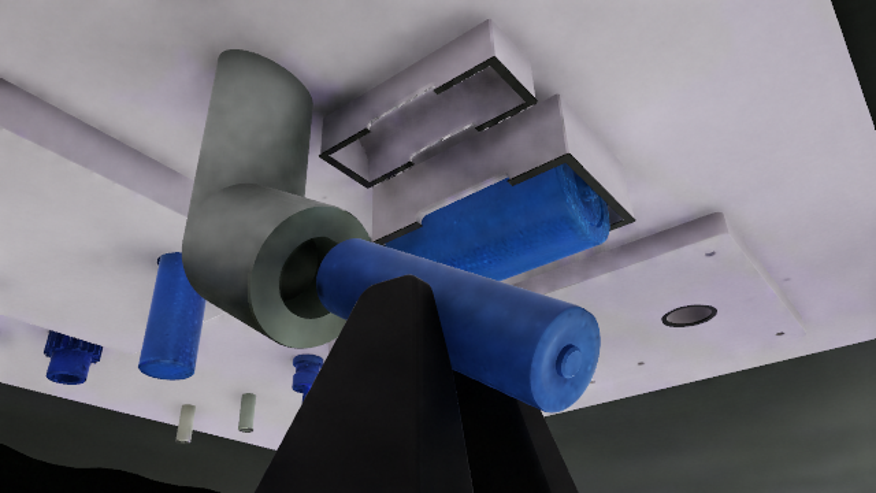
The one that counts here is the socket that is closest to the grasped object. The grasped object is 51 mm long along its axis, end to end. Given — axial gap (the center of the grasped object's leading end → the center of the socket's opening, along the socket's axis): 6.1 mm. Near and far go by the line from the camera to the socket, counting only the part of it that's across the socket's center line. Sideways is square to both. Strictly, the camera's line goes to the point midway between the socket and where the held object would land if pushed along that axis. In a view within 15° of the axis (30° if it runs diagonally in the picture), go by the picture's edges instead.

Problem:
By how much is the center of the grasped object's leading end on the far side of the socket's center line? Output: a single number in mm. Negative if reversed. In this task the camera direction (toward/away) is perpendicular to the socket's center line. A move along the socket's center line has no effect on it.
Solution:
2

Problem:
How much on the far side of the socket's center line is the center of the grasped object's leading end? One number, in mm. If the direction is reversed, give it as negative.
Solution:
2

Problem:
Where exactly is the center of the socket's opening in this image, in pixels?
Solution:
(317, 278)

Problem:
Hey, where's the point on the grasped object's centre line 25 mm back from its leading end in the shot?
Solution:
(439, 311)

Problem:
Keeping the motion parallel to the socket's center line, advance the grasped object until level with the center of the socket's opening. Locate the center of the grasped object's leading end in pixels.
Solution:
(330, 269)

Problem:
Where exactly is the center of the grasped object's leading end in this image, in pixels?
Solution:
(348, 276)

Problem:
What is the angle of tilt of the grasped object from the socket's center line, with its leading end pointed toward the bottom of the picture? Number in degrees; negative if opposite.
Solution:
0.8
